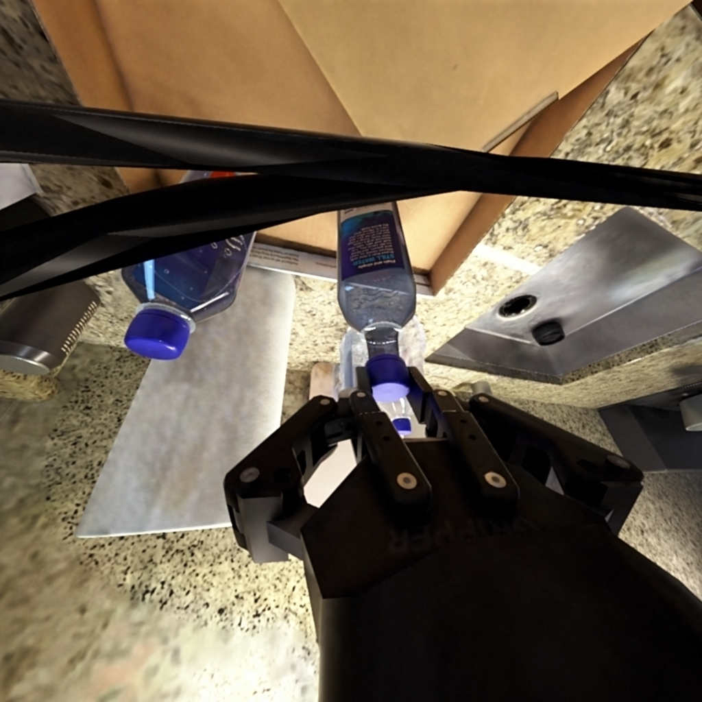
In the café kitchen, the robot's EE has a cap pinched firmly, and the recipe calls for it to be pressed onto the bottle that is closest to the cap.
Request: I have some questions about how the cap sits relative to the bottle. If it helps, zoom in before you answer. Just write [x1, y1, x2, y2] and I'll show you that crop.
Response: [320, 320, 420, 420]
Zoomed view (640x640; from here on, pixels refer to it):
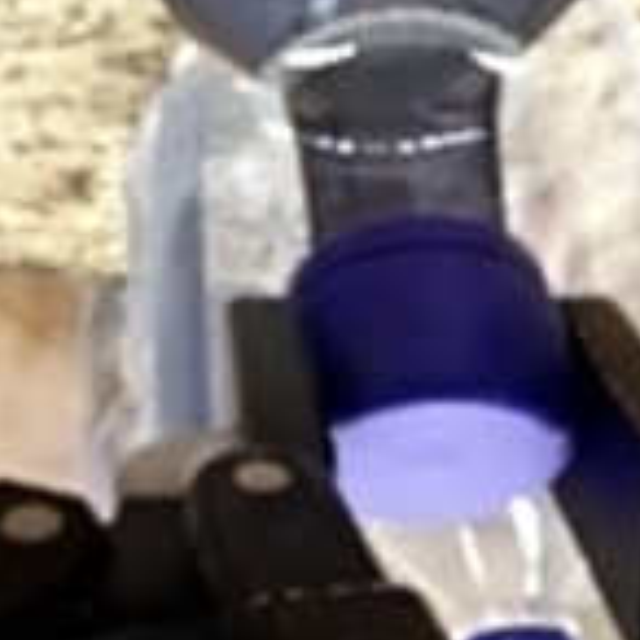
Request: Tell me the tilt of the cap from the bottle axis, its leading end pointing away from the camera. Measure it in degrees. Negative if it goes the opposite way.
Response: +8
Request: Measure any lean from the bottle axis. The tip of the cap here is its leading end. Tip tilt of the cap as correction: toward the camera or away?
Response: As correction, the tip should be tilted 8° toward the camera.
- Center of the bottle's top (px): (407, 236)
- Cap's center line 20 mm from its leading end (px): (431, 451)
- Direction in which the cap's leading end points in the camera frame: [-0.01, -0.78, 0.62]
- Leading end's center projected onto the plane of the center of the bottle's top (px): (406, 235)
